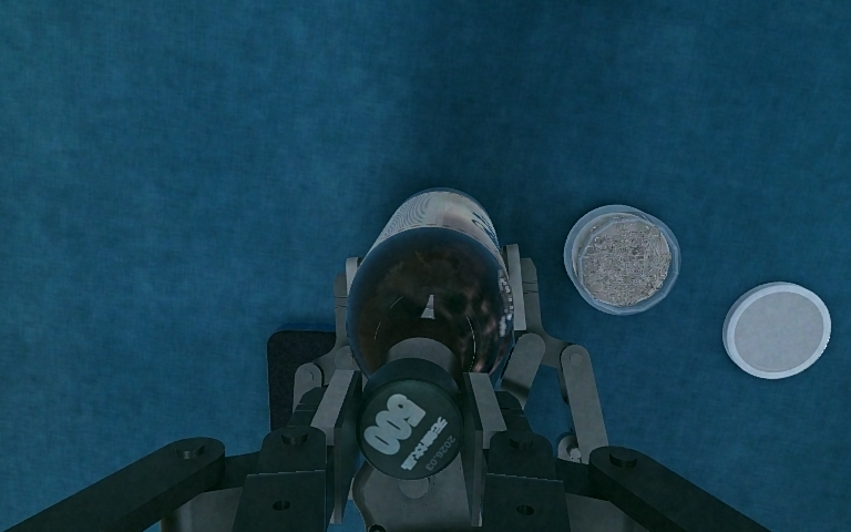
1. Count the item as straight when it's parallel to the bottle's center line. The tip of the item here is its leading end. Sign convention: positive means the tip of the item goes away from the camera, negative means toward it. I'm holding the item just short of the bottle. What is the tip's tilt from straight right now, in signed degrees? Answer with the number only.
4
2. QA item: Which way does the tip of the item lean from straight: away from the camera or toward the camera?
The tip leans 4° away from the camera.
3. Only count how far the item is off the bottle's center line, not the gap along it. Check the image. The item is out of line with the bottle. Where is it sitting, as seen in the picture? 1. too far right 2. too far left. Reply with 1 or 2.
2
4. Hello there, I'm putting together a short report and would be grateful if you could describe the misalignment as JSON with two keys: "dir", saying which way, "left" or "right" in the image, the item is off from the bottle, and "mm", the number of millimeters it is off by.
{"dir": "left", "mm": 1.2}
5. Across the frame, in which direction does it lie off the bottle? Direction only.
left
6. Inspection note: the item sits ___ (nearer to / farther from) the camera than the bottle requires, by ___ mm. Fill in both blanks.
Farther from, 5.1 mm
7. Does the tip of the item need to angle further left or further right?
Further right
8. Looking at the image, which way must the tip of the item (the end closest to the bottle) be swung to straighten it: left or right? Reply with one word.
right
